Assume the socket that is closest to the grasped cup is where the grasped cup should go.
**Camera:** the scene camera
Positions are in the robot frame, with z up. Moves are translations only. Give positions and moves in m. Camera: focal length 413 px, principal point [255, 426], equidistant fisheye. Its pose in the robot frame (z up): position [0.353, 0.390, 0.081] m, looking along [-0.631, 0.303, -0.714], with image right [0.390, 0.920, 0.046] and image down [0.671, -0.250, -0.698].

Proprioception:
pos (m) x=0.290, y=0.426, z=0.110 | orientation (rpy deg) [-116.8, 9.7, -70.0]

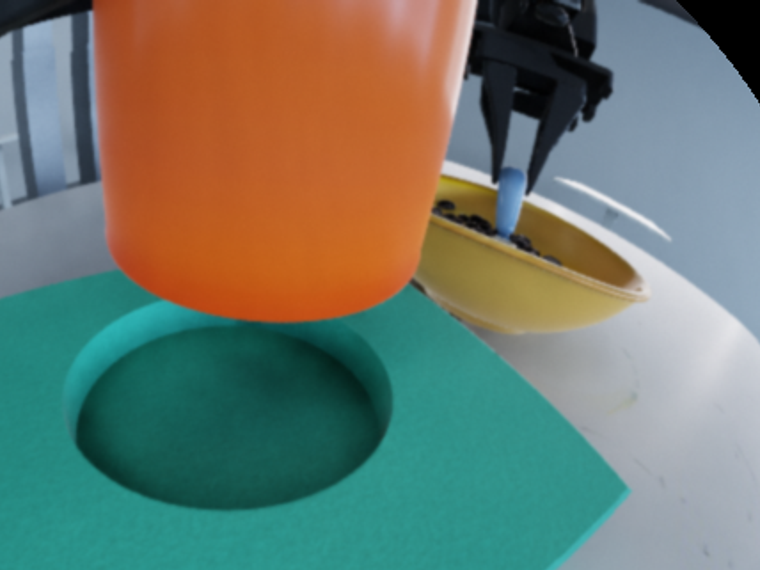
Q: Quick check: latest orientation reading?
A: [-116.8, 9.7, -70.0]

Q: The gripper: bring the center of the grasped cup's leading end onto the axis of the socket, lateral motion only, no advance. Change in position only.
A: x=0.018, y=-0.015, z=0.000
